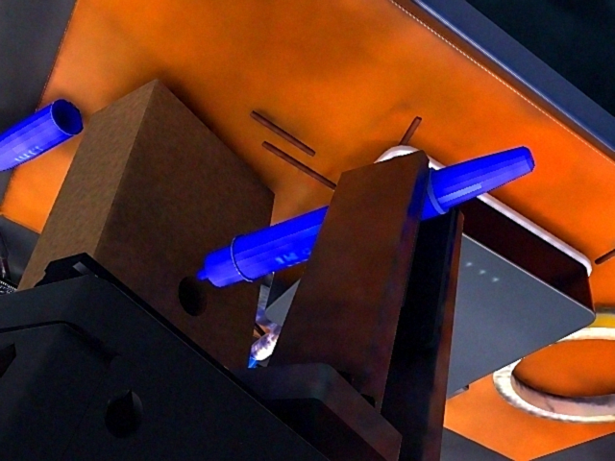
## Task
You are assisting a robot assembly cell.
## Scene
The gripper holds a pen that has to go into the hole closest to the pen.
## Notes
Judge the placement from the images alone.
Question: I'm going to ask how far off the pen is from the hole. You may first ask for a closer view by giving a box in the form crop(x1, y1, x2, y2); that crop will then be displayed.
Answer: crop(100, 180, 310, 390)
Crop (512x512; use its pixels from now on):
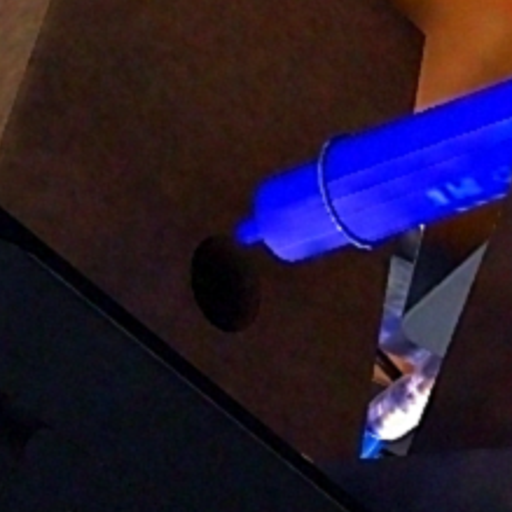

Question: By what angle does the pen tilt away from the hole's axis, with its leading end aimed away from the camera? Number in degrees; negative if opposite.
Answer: -1.0

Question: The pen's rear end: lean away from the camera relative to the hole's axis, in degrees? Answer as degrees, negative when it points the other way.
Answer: 1.0

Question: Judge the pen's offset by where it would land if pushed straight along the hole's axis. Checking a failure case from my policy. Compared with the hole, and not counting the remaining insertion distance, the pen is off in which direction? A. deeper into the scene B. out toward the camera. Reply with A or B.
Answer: B

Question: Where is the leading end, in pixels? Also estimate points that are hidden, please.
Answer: (239, 235)

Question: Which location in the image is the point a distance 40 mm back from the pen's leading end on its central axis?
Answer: (481, 150)

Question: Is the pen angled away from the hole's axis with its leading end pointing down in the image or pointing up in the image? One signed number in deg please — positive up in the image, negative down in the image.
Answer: -1.3

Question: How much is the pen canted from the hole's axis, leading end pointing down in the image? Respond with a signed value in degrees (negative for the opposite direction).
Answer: 1.3

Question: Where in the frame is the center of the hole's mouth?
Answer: (226, 283)

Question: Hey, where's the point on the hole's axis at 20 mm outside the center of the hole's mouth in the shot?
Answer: (337, 250)

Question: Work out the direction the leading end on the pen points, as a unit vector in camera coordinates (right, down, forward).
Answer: [-0.83, 0.30, 0.47]

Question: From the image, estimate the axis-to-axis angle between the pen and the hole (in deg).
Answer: 1.6°
